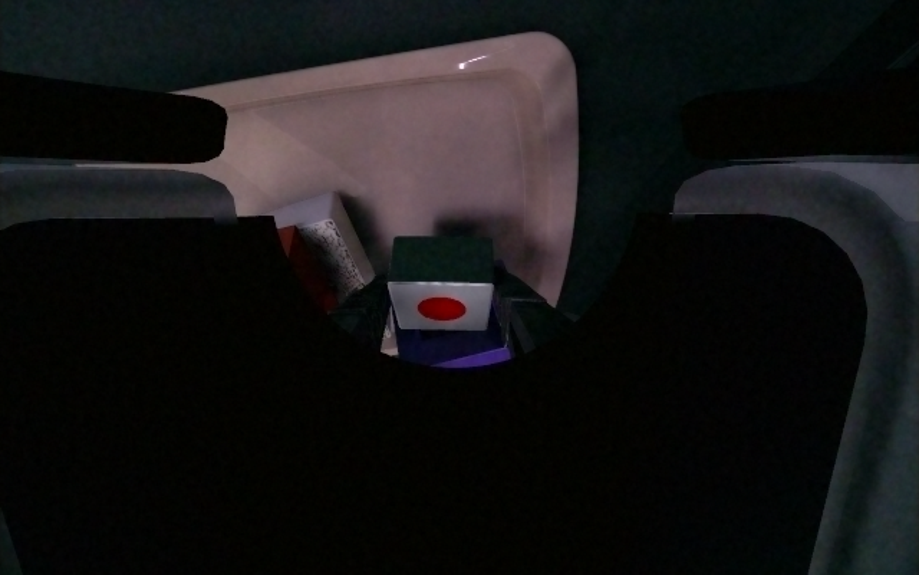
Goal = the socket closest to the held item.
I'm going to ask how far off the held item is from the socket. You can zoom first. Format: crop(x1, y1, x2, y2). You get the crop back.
crop(330, 140, 570, 380)
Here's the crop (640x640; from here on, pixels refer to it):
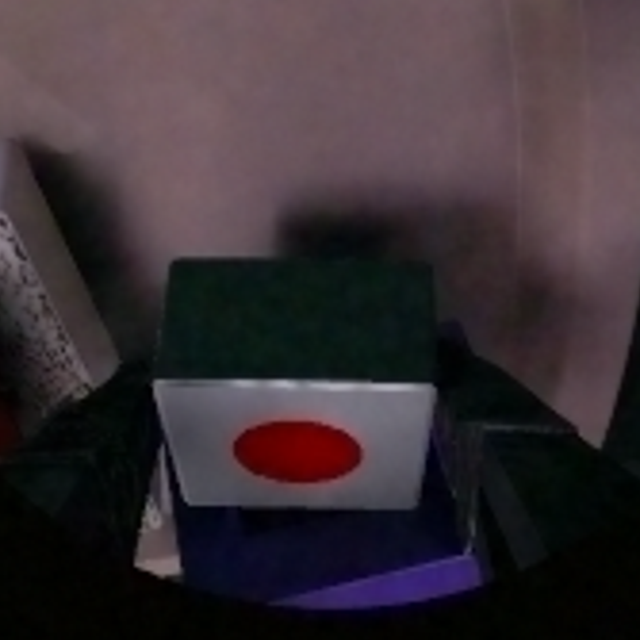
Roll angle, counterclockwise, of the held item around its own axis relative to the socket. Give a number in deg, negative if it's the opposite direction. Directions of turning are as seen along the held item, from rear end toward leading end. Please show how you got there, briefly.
Across its leading end, its midline runs from (191, 452) to (418, 455)
Matched to the socket, that would run from (191, 476) to (414, 431)
So it's rolled about 14° clockwise
So: -14
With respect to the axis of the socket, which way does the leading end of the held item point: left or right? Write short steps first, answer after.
Leading end at (304, 453)
30 mm back along its center line: (294, 346)
If it were straight, that would be at (279, 349)
The difference has a component of 14.9 px right
At about 7.22 px/mm, that's 14.9 / 7.22 = 2.1 mm
Its rear end leans asin(2.1 / 30) = 4° that way, so its leading end points left
So: Left
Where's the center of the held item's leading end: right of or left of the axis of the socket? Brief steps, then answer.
Leading end at (304, 453), socket at (335, 453)
Gap along the axis ≈ 1.3 mm
Pushed straight in, it lands at (305, 457)
Its miss has a component of 30.7 px left
Scale that way ≈ 6.1 px/mm
Offset = 30.7 / 6.1 = 5.0 mm
So: Left
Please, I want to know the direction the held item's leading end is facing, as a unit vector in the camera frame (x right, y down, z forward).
[0.01, 0.55, 0.84]
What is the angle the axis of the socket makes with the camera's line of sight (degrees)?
29
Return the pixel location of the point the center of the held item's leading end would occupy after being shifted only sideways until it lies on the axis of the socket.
(334, 449)
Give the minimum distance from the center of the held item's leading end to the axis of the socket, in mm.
5.0
